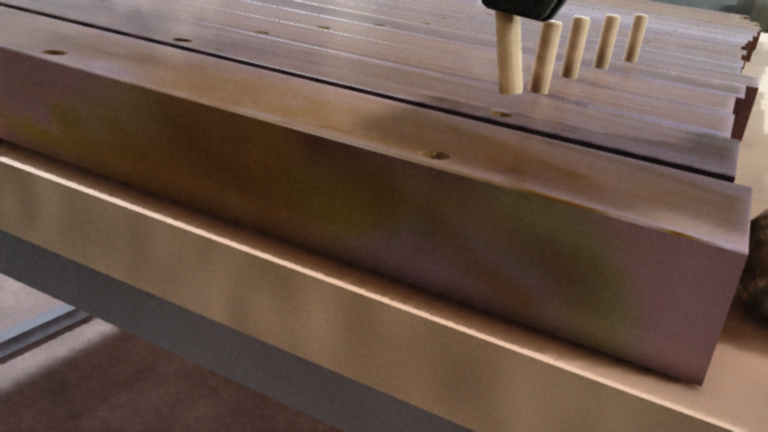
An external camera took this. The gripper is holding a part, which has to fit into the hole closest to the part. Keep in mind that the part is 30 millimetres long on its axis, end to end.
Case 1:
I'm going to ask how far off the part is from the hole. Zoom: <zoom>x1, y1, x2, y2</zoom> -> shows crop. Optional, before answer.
<zoom>430, 10, 590, 170</zoom>
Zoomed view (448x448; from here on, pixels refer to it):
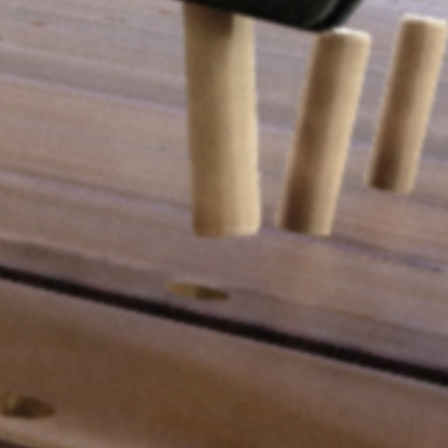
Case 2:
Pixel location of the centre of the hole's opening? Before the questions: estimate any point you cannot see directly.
(196, 291)
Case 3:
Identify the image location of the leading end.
(226, 235)
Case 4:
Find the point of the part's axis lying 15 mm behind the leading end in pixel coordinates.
(219, 50)
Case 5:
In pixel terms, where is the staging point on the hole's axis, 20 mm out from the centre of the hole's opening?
(245, 42)
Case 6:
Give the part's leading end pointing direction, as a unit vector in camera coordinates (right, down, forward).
[0.07, 0.98, 0.18]
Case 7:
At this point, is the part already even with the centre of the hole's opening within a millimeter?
No
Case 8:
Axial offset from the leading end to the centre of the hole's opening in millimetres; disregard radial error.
4 mm
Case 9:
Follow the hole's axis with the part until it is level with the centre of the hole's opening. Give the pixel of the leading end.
(216, 283)
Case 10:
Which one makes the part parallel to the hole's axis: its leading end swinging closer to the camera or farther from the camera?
Farther
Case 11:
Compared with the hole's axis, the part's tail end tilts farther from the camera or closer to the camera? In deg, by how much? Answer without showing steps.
Farther, 8.6°
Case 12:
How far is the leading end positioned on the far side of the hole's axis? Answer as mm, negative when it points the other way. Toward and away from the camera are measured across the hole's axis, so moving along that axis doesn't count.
5
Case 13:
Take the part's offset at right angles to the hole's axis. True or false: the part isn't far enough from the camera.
False
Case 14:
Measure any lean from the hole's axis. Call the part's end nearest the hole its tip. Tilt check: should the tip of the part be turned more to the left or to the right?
left
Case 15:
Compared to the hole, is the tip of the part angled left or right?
Right.
